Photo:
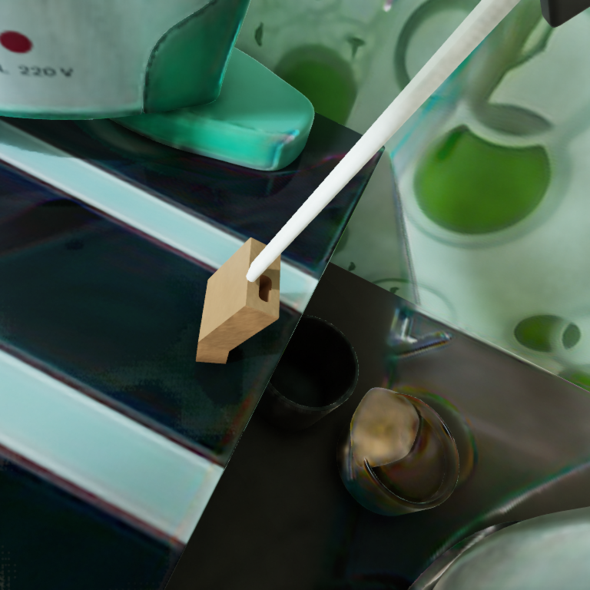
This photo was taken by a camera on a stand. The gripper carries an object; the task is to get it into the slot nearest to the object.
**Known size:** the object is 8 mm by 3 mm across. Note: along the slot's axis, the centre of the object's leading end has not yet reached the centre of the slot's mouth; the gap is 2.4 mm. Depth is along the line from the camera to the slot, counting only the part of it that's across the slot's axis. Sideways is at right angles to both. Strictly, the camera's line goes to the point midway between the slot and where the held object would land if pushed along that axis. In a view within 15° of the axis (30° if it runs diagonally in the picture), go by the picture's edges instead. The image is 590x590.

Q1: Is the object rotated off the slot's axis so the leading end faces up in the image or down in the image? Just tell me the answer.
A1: Down

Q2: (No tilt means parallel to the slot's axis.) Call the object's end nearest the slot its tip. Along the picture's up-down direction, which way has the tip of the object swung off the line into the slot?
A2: Downward

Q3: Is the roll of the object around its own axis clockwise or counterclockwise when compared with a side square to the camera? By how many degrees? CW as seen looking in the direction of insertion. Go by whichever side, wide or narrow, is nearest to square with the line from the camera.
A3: Counterclockwise, 14.5 deg

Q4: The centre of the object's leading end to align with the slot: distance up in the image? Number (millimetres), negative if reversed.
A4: -6.3

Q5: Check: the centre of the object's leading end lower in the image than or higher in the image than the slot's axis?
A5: Higher

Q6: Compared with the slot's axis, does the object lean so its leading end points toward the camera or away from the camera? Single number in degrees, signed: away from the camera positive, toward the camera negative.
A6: 2.8

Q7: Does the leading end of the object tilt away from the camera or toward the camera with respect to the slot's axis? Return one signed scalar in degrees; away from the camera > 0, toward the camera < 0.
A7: 2.8

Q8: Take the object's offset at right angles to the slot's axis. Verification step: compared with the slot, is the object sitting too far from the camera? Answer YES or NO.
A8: NO

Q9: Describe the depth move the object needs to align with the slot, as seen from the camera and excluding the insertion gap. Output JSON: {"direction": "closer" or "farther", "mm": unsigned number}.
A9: {"direction": "farther", "mm": 1.9}

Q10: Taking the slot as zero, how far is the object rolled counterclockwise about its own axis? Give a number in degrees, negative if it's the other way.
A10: -14.9

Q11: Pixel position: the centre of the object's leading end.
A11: (253, 271)

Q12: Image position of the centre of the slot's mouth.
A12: (265, 288)

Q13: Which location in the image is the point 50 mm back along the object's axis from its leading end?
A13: (363, 150)

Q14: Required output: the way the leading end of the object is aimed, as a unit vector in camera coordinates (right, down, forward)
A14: [-0.54, 0.46, 0.70]

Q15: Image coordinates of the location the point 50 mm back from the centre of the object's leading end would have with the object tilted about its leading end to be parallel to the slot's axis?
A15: (379, 162)

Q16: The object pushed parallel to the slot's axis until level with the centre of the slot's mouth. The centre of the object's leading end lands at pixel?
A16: (249, 275)
